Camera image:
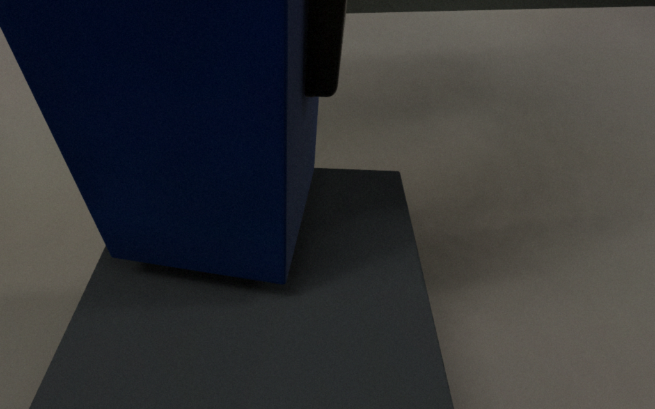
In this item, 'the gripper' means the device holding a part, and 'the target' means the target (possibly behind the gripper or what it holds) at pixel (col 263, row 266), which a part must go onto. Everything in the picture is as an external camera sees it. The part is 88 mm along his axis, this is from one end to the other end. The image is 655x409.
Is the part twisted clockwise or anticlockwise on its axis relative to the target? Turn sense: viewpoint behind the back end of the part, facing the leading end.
Clockwise
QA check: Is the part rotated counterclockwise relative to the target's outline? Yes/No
No
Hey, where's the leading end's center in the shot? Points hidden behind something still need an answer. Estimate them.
(224, 208)
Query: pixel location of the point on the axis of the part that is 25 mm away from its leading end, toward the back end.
(214, 136)
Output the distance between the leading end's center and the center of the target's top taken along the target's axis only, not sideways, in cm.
0.9
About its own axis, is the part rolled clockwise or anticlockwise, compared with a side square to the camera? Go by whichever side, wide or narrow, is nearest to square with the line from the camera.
Clockwise
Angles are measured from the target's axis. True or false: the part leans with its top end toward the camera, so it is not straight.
True
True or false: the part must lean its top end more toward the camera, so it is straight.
False
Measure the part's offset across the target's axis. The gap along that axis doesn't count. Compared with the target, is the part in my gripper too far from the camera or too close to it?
It's too far from the camera.
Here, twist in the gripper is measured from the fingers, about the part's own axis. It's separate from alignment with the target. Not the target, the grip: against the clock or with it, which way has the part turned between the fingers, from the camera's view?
with
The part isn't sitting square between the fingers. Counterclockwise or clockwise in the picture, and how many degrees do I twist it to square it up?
Counterclockwise, 9°
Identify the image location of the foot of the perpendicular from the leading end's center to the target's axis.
(262, 244)
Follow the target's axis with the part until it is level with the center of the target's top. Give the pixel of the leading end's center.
(227, 230)
